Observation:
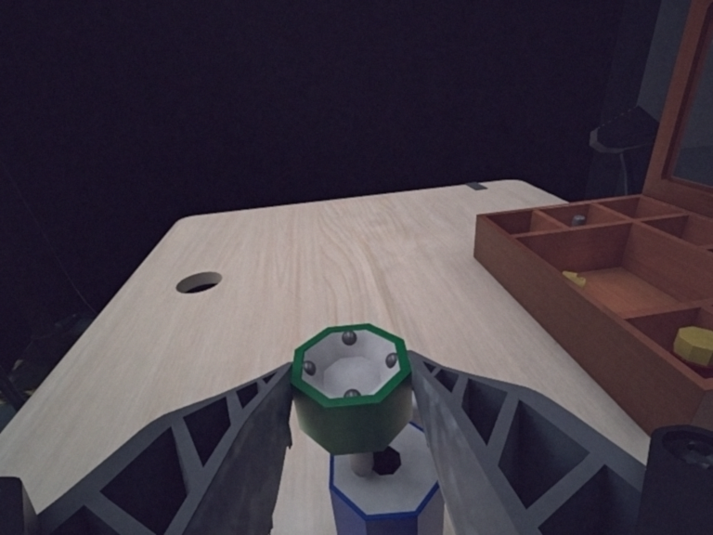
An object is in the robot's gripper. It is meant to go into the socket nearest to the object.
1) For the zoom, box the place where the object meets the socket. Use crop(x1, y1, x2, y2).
crop(290, 390, 430, 530)
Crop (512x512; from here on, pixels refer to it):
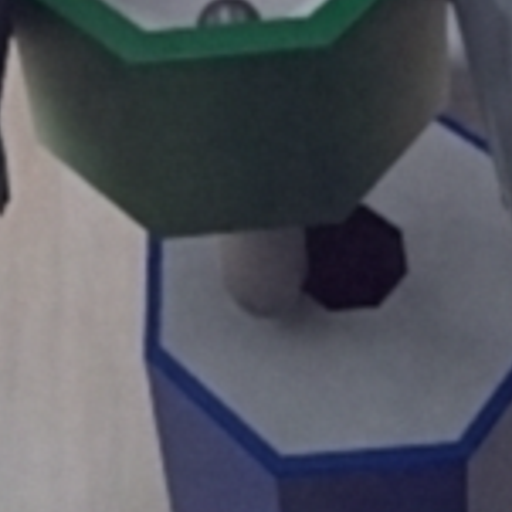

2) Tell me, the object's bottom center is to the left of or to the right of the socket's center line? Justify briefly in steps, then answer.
Bottom at (265, 288), socket at (348, 255)
Gap along the axis ≈ 1.3 mm
Pushed straight in, it lands at (266, 298)
Its miss has a component of 85.1 px left
Scale that way ≈ 11.43 px/mm
Offset = 85.1 / 11.43 = 7.4 mm
So: Left

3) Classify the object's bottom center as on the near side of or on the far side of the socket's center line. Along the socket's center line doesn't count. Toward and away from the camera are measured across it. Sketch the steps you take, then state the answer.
Bottom at (265, 288), socket at (348, 255)
Gap along the axis ≈ 1.3 mm
Pushed straight in, it lands at (266, 298)
Its miss has a component of 36.1 px to the near side
Scale that way ≈ 10.58 px/mm
Offset = 36.1 / 10.58 = 3.4 mm
So: Near side

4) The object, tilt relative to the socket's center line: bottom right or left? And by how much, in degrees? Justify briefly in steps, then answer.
Bottom at (265, 288)
30 mm back along its center line: (237, 39)
If it were straight, that would be at (238, 35)
The difference has a component of 1.1 px left
At about 13.18 px/mm, that's 1.1 / 13.18 = 0.1 mm
Its top leans asin(0.1 / 30) = 0° that way
So: 0°

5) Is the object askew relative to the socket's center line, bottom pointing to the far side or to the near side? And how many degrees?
Far side, 1°

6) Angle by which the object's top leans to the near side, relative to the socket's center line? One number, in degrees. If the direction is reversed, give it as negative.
1
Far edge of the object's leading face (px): (263, 254)
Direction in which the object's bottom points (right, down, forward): [0.08, 0.88, 0.47]
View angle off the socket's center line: 36°
